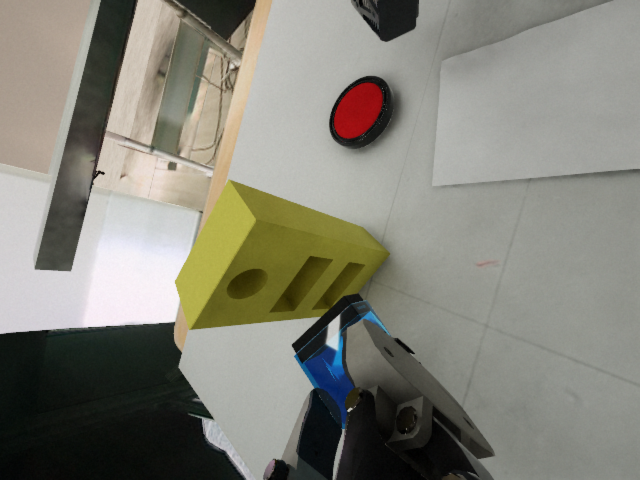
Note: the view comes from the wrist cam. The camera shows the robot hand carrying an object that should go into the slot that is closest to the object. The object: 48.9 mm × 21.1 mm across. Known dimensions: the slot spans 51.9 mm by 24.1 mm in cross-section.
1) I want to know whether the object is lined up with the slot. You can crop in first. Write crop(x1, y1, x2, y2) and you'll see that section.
crop(210, 210, 410, 410)
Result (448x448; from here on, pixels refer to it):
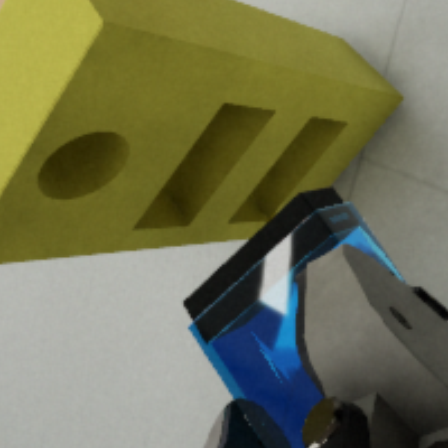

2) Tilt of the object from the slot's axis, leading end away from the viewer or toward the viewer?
Toward

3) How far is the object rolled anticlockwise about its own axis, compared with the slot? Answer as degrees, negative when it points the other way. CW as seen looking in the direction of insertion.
-2

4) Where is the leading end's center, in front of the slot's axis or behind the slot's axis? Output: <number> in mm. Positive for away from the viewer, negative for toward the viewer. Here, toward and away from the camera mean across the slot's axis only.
-11

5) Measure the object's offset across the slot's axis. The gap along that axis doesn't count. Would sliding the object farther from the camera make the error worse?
No

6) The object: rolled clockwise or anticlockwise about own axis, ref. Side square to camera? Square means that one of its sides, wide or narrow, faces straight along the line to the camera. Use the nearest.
Anticlockwise
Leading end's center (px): (255, 242)
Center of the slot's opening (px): (204, 170)
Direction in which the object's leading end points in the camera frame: [-0.55, -0.72, 0.43]
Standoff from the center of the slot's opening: 33 mm
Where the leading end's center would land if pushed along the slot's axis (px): (194, 153)
